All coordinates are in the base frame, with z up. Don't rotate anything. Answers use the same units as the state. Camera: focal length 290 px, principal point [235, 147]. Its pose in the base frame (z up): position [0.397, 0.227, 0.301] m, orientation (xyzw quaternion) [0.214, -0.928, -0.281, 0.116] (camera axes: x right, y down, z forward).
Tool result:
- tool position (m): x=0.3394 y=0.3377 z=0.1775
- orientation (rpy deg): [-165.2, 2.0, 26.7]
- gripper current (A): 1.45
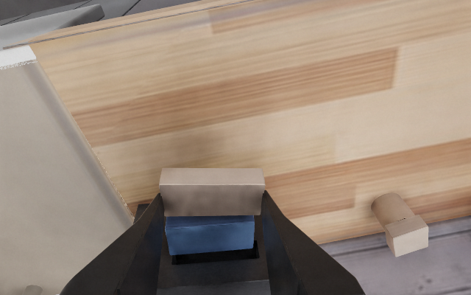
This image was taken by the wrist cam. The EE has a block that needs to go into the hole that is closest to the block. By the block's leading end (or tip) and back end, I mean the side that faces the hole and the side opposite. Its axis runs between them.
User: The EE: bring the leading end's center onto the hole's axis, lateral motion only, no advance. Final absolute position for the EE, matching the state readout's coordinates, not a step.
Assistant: x=0.3396 y=0.3378 z=0.1808
